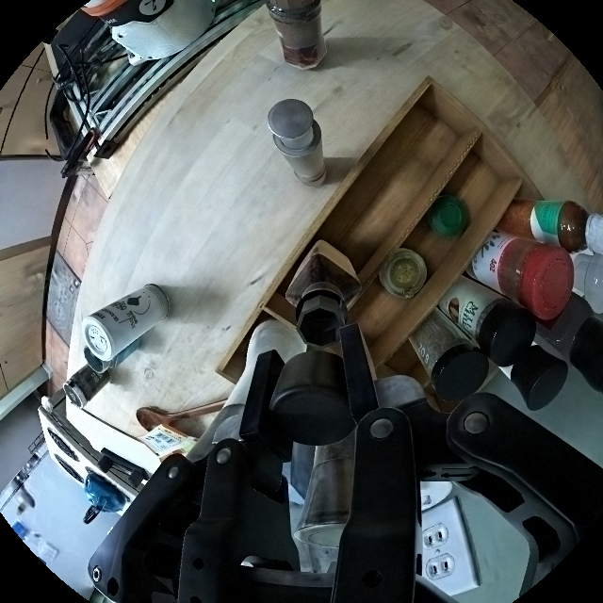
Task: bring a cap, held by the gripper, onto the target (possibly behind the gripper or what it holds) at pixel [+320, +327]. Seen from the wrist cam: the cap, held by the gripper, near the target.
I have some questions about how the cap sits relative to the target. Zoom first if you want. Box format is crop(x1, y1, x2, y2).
crop(220, 260, 400, 440)
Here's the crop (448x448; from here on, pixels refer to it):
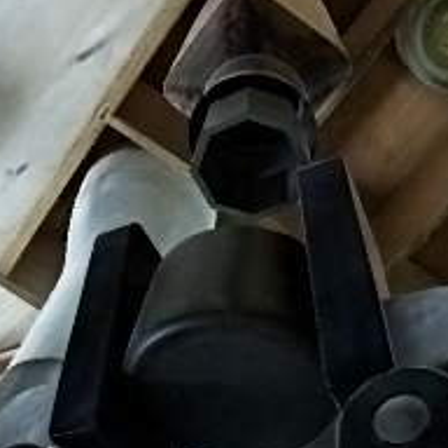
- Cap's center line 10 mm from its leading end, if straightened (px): [239, 352]
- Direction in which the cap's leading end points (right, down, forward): [0.11, -0.35, 0.93]
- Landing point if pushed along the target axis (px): [250, 197]

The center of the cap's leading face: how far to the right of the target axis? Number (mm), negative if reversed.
0.3
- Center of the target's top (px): [250, 168]

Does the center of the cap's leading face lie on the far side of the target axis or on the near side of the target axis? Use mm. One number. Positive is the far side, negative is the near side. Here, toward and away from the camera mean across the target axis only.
5.9
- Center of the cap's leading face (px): [243, 305]

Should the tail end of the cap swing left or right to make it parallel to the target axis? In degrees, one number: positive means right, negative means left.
1
